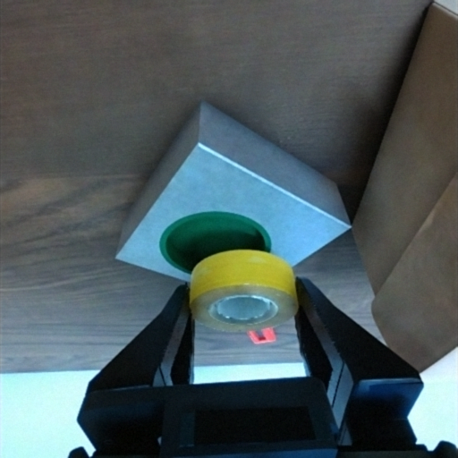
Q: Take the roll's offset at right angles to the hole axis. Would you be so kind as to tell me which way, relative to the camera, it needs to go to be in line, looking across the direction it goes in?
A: Toward the camera
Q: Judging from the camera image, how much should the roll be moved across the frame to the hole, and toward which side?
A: 14.1 mm toward the left
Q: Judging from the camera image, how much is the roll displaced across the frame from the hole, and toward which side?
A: 14.1 mm toward the right
